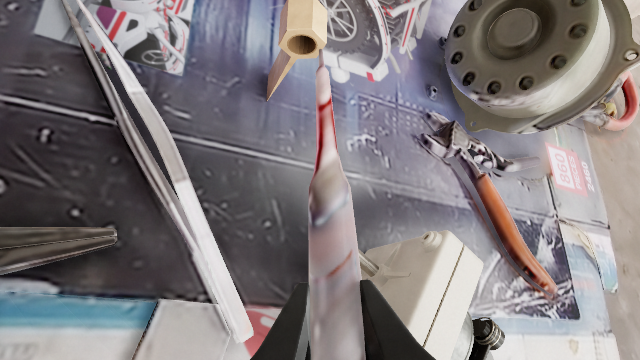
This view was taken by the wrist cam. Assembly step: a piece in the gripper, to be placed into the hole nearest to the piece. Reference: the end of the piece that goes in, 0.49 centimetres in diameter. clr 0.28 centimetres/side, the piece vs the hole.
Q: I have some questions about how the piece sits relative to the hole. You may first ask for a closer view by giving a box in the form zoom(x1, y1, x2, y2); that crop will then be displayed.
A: zoom(270, 0, 380, 110)
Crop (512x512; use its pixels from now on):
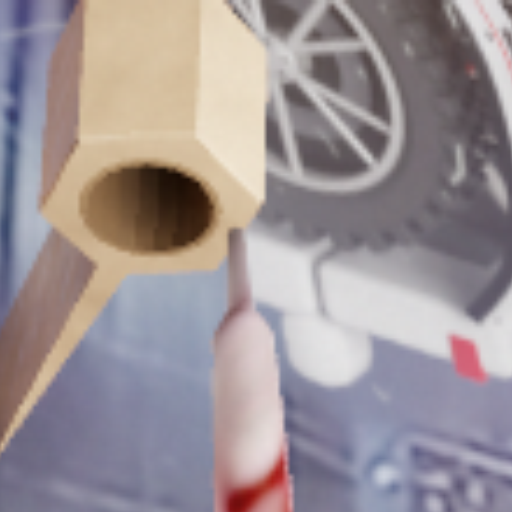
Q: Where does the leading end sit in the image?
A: (235, 231)
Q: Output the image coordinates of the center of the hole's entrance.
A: (150, 209)
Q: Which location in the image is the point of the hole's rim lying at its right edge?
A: (214, 212)
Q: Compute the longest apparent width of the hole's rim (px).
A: 127 px
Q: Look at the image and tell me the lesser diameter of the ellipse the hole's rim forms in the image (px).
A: 86 px
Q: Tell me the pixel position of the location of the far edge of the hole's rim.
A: (150, 251)
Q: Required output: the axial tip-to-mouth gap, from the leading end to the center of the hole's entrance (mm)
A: 2.2 mm
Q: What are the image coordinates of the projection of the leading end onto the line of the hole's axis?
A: (149, 230)
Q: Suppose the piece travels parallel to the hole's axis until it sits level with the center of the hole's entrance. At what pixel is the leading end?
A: (236, 210)
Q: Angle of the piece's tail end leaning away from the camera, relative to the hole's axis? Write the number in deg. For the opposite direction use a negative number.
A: -5
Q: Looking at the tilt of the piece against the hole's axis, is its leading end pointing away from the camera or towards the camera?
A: Away
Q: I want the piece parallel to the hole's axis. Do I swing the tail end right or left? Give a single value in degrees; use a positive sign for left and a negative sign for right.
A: 4
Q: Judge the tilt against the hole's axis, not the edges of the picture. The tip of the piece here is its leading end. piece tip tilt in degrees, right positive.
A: -4
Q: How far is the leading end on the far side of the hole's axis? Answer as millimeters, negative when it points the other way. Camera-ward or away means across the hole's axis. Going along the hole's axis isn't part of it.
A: -0.4
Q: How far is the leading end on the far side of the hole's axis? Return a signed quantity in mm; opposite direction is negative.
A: -0.4
